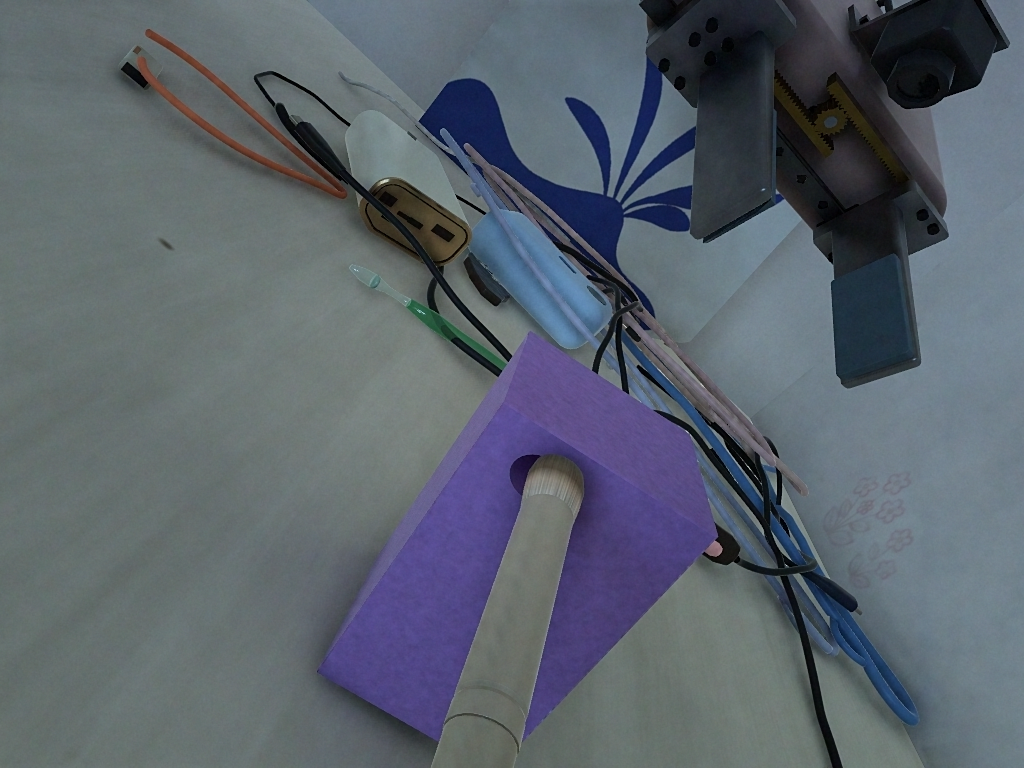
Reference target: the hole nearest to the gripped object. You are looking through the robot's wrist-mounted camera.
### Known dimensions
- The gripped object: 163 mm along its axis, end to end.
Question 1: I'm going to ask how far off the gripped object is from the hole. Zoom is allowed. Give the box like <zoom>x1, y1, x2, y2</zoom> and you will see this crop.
<zoom>460, 390, 710, 640</zoom>
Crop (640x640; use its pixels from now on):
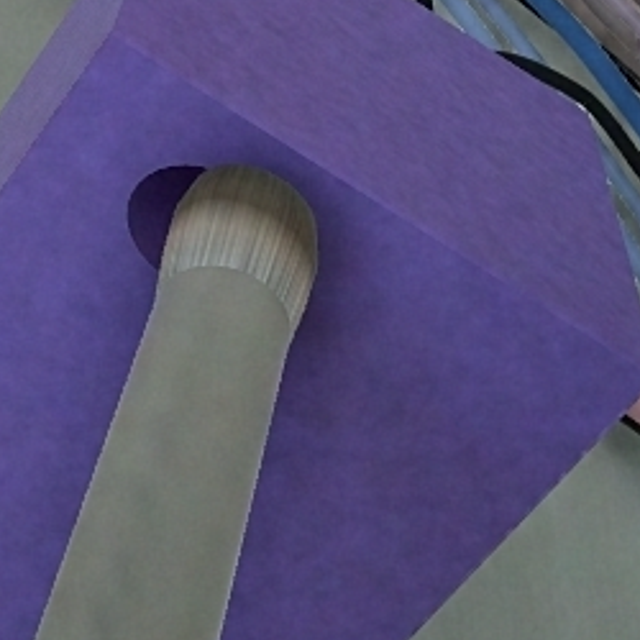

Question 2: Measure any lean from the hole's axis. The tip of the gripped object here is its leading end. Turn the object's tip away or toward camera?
away

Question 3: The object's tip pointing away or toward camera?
toward

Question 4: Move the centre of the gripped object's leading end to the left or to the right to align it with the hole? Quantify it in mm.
3.5 mm left

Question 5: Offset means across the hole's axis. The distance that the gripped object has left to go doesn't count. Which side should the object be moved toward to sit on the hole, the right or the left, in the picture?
left

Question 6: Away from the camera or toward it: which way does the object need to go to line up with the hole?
away

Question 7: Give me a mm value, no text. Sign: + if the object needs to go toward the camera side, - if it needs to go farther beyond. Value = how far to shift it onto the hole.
-3.6

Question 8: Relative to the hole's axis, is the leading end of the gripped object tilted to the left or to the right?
right
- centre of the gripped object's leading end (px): [257, 199]
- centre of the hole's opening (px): [200, 229]
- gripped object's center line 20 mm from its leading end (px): [199, 398]
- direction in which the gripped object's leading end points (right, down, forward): [0.23, -0.47, 0.85]

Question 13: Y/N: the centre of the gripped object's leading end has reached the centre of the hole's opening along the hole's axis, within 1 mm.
yes
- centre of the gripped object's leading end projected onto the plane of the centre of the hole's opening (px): [258, 193]
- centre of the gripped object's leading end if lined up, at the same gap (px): [199, 235]
